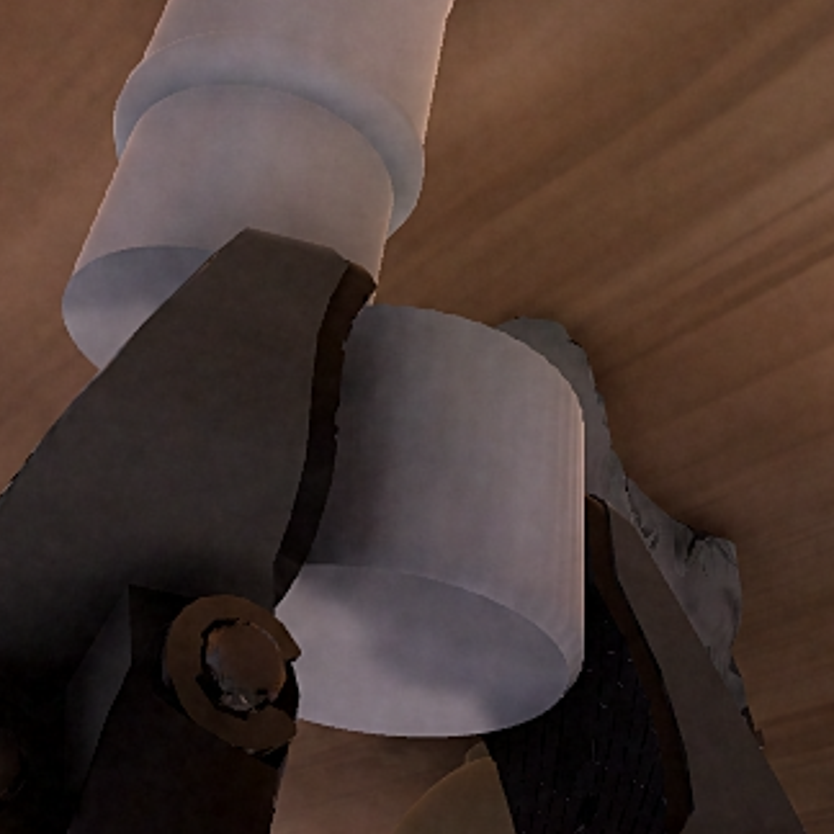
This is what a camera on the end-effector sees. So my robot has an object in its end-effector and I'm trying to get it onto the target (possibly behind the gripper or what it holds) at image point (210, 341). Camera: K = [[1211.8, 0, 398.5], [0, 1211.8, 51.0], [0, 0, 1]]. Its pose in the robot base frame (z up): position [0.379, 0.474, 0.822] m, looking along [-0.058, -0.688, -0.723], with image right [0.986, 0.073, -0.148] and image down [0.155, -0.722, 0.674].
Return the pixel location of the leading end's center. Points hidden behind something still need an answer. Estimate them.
(401, 415)
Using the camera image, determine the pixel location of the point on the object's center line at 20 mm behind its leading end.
(376, 613)
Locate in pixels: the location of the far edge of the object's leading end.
(371, 501)
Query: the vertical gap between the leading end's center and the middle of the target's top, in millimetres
4.6 mm
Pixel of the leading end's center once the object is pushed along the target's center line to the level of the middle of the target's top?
(408, 375)
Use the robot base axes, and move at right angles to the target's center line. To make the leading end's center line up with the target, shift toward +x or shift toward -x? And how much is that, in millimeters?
-x, 21.1 mm
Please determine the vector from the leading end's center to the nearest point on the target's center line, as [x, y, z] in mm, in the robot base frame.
[-21.1, 0.0, 0.0]
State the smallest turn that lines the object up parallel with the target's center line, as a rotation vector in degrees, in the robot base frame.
[2, -2, 0]
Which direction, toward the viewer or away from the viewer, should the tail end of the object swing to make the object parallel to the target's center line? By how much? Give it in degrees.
away, 2°
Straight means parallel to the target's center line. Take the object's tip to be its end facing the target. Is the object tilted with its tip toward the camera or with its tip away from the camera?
It's tilted 2° with its tip away from the camera.
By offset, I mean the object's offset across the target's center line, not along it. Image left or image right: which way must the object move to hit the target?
Image left
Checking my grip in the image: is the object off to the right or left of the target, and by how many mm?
Right, 21.0 mm
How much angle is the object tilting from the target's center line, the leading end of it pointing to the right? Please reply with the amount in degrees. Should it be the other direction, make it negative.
-2
